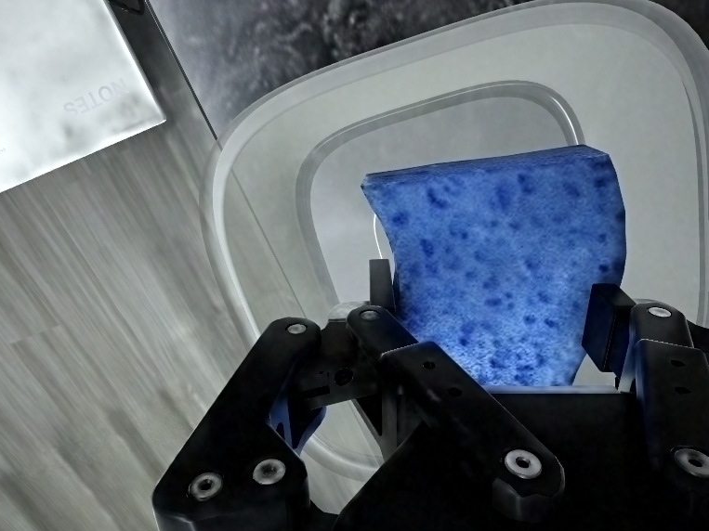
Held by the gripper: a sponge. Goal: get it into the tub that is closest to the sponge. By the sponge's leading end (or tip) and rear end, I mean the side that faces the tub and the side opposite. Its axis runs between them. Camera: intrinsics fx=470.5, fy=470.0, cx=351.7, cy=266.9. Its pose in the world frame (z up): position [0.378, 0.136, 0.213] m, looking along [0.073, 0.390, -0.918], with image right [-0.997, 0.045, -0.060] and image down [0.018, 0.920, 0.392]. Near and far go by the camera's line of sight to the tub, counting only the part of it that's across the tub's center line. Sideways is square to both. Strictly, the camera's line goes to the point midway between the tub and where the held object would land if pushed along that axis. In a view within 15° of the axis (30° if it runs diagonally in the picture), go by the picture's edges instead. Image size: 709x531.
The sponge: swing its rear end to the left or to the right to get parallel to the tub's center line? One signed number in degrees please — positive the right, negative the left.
1

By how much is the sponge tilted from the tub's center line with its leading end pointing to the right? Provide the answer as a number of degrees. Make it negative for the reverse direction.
1

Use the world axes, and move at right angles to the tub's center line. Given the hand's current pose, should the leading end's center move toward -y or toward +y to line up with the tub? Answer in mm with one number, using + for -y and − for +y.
7.6

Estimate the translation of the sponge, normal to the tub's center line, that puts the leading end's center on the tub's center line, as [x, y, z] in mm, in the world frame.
[2.8, -7.6, 0.0]

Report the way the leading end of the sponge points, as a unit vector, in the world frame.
[-0.01, -0.01, -1.00]

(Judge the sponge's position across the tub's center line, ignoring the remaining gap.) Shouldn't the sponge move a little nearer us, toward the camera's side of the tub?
Yes

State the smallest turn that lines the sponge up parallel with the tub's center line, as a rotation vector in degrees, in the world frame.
[1, 0, 0]
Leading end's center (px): (475, 315)
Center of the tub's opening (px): (466, 291)
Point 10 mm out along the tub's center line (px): (471, 304)
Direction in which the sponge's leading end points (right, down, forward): [0.06, -0.40, 0.91]
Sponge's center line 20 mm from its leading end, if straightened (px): (486, 344)
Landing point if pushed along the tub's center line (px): (473, 309)
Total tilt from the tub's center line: 1°
